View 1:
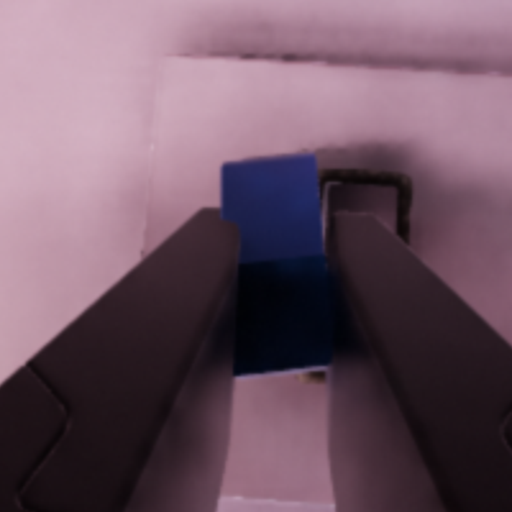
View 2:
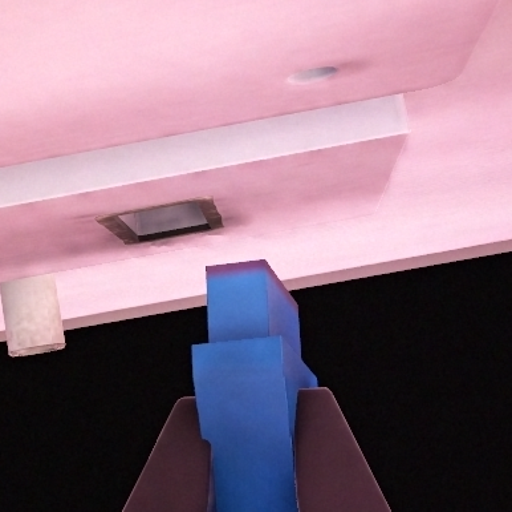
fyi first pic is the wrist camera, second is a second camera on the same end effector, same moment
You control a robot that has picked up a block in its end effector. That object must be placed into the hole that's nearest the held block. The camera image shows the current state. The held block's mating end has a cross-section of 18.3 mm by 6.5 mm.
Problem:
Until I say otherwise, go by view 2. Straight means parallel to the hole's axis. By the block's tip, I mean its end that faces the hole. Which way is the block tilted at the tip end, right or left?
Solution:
Right
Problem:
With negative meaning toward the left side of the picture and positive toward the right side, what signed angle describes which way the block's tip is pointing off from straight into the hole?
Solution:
+7°
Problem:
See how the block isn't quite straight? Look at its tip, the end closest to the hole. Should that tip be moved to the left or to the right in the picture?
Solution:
Left
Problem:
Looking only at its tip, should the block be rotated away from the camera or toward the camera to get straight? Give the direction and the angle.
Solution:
Toward the camera, 12°
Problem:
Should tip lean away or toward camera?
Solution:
toward
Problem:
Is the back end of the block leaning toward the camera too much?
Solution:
Yes
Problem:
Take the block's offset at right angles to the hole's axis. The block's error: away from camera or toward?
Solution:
Away from the camera.
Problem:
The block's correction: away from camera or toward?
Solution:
Toward the camera.
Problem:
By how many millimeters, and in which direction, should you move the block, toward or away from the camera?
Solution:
3 mm toward the camera
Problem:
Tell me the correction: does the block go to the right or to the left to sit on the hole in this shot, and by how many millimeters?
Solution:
To the left, 8 millimeters
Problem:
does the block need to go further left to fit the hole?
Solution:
yes
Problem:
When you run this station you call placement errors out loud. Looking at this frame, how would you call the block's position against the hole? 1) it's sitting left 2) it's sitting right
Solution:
2
